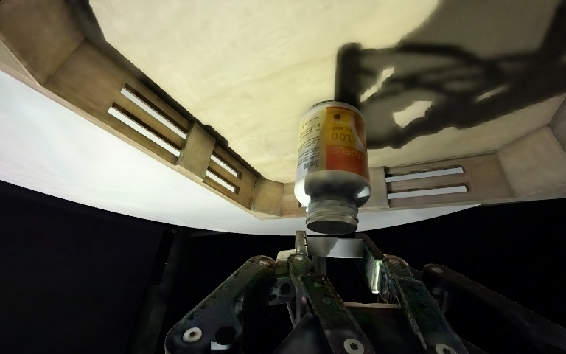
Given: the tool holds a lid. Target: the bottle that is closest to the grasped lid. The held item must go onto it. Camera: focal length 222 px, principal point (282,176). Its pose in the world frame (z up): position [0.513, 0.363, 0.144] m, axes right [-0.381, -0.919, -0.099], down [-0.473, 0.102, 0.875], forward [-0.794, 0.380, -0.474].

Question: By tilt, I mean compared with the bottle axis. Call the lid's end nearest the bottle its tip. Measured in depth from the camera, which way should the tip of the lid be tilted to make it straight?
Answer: Away from the camera

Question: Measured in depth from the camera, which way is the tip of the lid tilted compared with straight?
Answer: Toward the camera

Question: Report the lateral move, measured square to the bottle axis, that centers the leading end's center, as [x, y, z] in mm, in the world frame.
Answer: [3.2, -0.3, 0.0]

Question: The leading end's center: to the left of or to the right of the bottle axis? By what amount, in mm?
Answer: 0.3 mm right

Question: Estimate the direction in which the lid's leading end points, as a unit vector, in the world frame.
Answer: [0.23, -0.04, -0.97]

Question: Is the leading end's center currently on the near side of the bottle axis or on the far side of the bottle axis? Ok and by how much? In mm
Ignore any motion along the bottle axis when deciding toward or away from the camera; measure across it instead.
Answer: Can't tell exactly from this view: somewhere between 0.0 mm and 11.0 mm to the far side. I'd look again from closer, or from another side.

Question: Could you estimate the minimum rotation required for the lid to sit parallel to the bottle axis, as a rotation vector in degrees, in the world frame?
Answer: [2, 13, 0]

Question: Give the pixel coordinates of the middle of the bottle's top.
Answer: (331,228)

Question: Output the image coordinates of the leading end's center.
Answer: (332,237)

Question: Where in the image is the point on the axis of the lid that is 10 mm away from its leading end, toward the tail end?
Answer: (332,253)

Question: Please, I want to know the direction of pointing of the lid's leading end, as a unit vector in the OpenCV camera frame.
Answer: [0.04, -0.96, 0.27]

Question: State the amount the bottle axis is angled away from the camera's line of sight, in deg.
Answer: 74

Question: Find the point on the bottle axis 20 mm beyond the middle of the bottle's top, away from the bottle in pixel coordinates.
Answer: (331,258)

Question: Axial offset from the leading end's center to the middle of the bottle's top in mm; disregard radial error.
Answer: 6.0 mm

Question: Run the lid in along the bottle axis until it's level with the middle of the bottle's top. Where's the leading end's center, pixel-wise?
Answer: (332,229)
